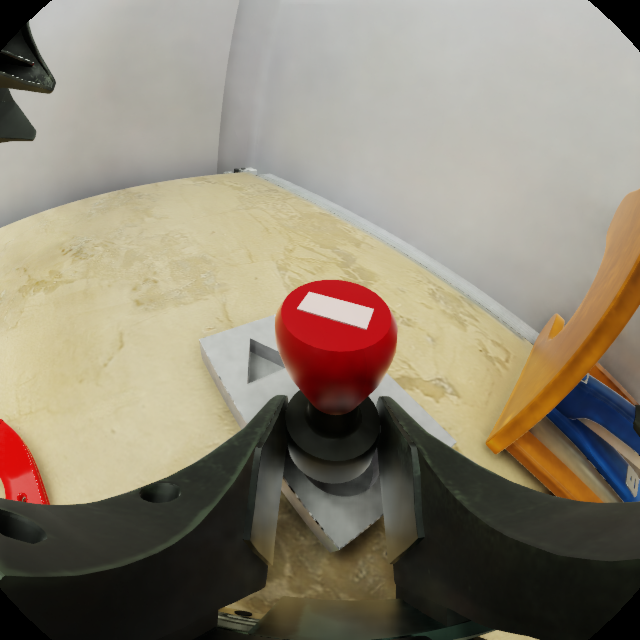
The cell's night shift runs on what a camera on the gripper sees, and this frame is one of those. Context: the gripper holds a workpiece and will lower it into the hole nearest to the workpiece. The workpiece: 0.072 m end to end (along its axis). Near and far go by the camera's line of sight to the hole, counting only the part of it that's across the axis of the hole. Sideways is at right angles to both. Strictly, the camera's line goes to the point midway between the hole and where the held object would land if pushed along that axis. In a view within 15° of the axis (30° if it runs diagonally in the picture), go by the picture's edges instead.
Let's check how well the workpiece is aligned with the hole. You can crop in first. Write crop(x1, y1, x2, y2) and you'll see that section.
crop(190, 260, 500, 570)
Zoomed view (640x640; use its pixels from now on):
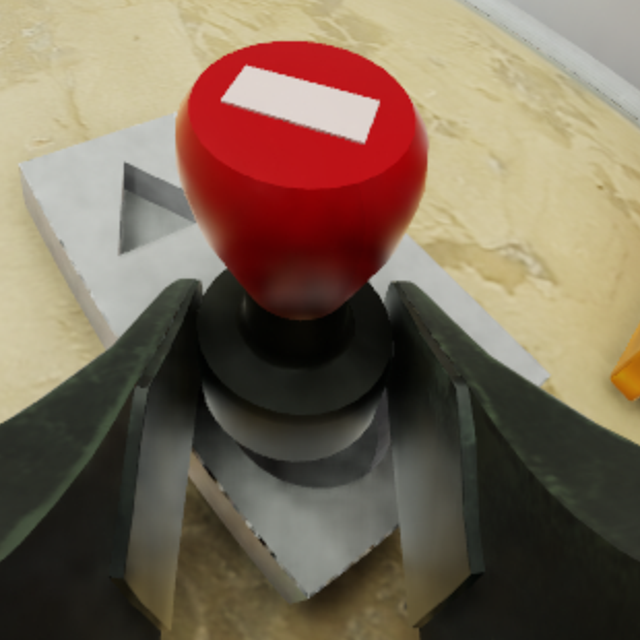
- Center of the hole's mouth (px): (309, 402)
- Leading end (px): (290, 379)
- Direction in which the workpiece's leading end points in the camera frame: [0.03, 0.78, 0.62]
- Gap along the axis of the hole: 4.9 mm
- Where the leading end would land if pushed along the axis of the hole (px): (285, 388)
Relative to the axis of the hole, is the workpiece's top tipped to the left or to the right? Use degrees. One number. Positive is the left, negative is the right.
11
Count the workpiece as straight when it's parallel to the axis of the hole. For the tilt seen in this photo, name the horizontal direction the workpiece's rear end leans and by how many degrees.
Left, 11°
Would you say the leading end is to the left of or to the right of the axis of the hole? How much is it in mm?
Left, 6.0 mm
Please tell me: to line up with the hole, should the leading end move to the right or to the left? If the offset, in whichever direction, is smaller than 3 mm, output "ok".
Right
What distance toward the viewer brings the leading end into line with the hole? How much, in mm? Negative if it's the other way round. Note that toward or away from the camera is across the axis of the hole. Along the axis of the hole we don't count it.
0.2
